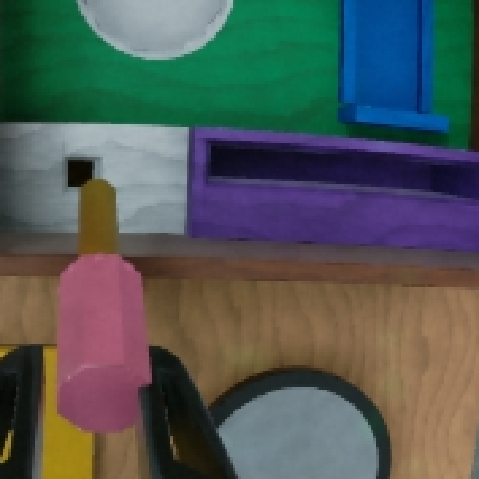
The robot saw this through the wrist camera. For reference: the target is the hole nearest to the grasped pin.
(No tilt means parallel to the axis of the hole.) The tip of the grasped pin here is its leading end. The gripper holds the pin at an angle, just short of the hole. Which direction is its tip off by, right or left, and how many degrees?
Right, 3 degrees
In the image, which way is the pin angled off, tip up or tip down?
Tip up
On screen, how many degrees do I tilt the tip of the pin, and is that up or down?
25°, down
